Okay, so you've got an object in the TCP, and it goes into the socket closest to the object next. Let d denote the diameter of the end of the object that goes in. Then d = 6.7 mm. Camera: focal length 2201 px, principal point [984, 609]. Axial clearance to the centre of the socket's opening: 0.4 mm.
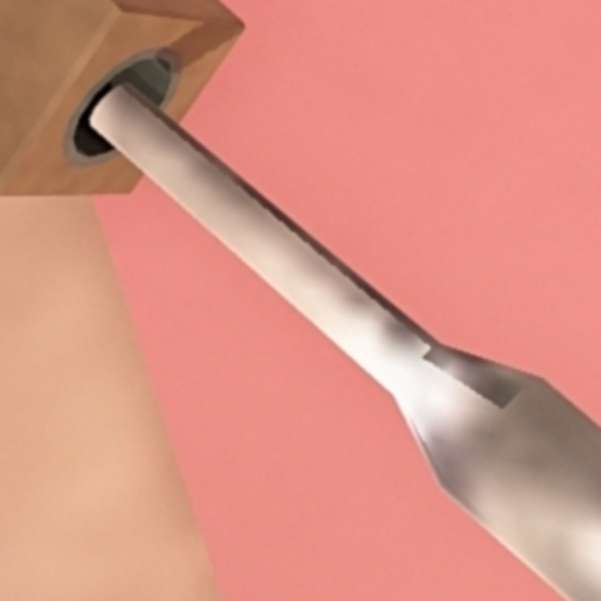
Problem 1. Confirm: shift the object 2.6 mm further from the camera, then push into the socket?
Not yet. Swing the object's rear end 6° nearer to the camera, pivoting on its leading end. Then make that move, and push it straight in.
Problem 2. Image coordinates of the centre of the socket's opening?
[123, 107]
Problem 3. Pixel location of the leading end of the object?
[110, 104]
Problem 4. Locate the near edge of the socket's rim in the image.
[101, 87]
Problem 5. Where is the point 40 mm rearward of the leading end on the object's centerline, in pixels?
[545, 479]
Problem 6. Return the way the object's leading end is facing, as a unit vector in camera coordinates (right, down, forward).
[-0.75, -0.66, -0.11]
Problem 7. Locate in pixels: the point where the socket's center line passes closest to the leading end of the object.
[127, 111]
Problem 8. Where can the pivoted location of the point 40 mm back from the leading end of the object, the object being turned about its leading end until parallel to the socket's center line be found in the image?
[533, 479]
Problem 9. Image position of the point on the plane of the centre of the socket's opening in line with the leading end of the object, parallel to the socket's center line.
[106, 100]
